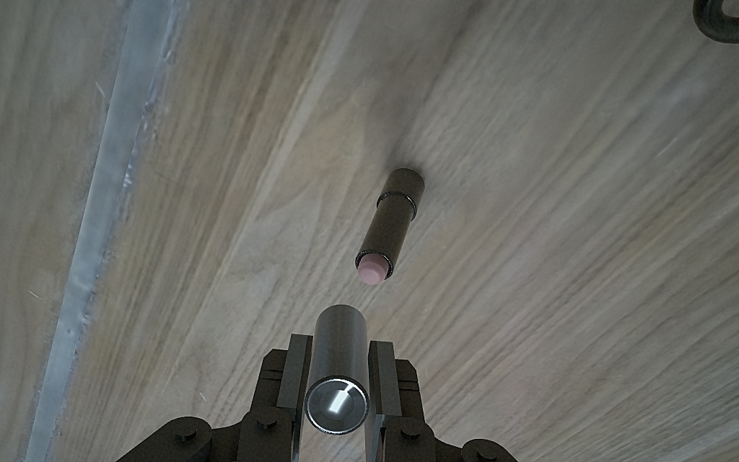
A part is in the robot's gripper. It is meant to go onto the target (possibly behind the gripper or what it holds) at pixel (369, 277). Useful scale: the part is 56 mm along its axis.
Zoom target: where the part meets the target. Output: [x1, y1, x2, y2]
[240, 250, 420, 430]
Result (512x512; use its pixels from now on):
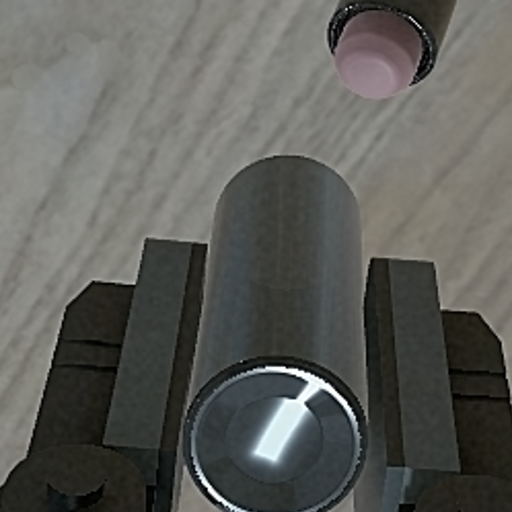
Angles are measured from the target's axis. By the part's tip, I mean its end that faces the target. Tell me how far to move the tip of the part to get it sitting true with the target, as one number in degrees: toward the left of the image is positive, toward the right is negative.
-7°
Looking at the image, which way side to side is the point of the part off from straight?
Left
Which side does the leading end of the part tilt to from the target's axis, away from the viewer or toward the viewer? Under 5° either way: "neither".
Away
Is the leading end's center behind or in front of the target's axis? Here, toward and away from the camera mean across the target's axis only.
Behind
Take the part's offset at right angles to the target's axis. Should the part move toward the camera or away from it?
toward
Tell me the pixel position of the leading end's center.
[287, 223]
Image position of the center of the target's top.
[368, 77]
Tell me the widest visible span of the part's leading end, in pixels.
147
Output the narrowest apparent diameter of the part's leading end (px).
137
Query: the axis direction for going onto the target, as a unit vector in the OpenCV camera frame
[0.25, -0.59, 0.77]
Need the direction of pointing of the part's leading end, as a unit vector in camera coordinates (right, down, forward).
[-0.02, -0.23, 0.97]
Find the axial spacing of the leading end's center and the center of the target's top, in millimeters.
27.9
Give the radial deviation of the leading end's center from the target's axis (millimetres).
3.8
